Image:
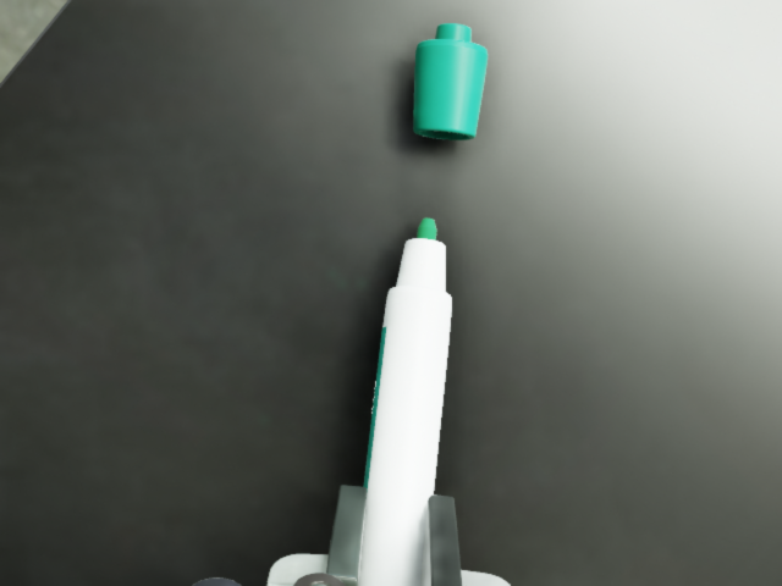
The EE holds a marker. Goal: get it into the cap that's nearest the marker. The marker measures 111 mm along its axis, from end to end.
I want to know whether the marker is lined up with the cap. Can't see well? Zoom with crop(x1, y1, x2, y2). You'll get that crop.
crop(270, 30, 620, 380)
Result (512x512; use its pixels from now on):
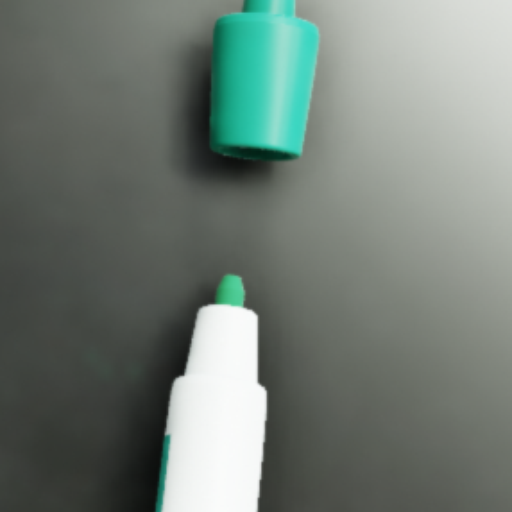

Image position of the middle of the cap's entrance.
(255, 153)

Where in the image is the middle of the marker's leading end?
(232, 276)

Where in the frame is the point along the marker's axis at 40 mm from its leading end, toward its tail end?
(208, 489)

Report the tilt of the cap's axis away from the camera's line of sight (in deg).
82 degrees

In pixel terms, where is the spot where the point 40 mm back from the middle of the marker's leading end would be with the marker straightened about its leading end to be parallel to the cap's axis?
(207, 489)

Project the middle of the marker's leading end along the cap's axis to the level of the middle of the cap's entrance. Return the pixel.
(246, 155)

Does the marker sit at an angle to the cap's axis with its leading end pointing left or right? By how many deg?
0 degrees

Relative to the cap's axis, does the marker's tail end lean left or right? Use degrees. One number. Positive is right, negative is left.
0

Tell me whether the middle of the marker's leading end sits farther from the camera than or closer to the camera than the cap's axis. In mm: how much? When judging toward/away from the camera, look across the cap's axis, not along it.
Hard to tell from this view: probably between 0.0 mm and 10.0 mm farther. A closer look or another angle would help.

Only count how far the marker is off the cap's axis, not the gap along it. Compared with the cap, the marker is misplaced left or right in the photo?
Left

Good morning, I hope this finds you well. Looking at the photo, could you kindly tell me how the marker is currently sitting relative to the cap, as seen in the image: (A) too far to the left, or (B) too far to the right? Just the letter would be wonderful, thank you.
A

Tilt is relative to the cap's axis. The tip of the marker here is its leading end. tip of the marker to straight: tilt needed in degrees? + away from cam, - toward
-15°

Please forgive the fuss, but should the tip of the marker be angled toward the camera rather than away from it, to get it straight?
Yes
